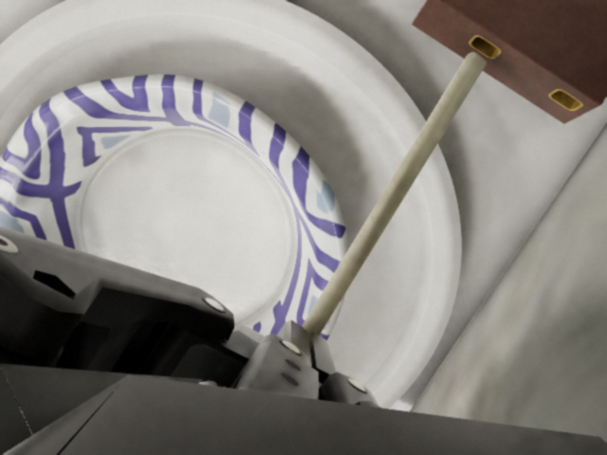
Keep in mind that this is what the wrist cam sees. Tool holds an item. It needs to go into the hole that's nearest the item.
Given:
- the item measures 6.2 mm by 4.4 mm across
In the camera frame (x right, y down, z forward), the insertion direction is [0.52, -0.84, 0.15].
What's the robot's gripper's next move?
Turn the item 10° counterclockwise, as seen from its rear end. Then push it straight in.

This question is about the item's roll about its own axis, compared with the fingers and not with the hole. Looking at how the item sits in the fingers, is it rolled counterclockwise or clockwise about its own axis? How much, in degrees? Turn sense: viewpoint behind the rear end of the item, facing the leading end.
9° clockwise
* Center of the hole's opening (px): (484, 47)
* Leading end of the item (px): (477, 58)
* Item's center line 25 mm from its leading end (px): (437, 123)
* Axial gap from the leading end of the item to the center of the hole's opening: 4.5 mm
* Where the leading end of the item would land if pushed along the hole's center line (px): (484, 46)
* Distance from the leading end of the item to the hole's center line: 0.3 mm
